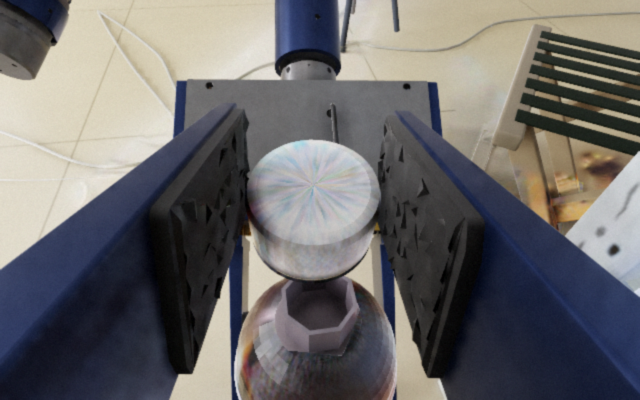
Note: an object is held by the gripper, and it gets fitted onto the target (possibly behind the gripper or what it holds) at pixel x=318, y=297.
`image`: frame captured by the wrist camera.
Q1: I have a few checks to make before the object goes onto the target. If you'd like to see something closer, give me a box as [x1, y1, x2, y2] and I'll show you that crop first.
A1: [150, 90, 440, 380]
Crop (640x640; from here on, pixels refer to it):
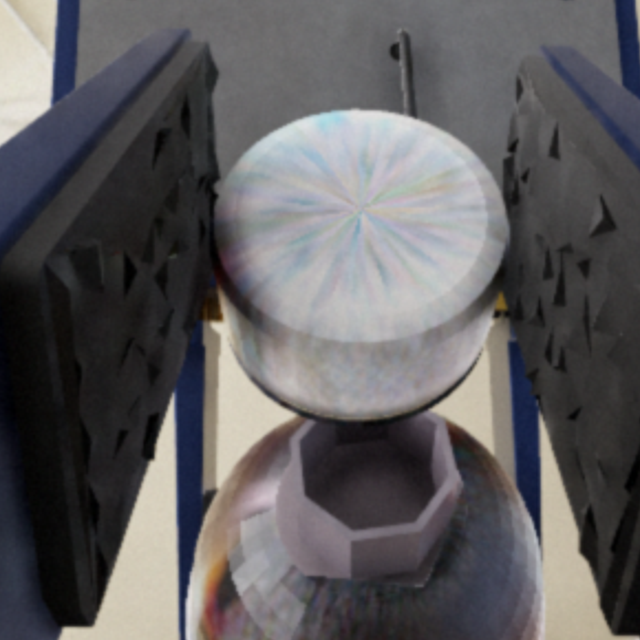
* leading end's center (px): x=357, y=303
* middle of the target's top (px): x=372, y=457
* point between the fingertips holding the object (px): x=361, y=161
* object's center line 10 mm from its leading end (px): x=358, y=255
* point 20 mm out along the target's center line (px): x=376, y=386
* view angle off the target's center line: 28 degrees
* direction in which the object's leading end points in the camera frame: [-0.03, 0.59, 0.81]
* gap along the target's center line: 37.1 mm
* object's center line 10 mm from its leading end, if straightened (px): x=358, y=248
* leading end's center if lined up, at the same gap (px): x=380, y=309
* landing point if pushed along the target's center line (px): x=354, y=452
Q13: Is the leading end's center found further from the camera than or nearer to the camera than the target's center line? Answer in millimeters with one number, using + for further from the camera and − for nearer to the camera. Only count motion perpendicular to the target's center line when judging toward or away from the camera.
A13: 0.8
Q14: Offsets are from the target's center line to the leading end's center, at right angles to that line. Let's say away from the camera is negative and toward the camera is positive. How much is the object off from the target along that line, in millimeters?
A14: -0.8 mm
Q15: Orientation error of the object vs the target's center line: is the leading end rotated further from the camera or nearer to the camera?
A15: further
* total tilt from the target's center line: 6 degrees
